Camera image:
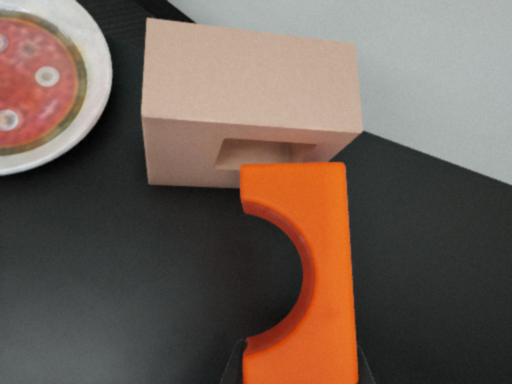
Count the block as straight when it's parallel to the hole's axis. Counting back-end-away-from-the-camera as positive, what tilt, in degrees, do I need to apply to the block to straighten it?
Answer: -5 degrees
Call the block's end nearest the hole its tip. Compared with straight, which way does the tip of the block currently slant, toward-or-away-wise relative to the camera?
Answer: Toward the camera
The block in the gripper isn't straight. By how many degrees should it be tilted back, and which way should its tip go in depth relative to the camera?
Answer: 5°, tip away from the camera
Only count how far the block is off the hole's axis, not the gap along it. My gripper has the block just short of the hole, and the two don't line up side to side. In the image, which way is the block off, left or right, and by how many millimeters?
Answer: Right, 8.8 mm
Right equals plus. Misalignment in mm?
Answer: 8.8 mm
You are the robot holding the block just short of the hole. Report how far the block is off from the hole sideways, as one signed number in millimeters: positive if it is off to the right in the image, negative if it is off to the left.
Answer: +8.8 mm
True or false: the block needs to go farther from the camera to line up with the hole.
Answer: True
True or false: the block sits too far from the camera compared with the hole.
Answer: False
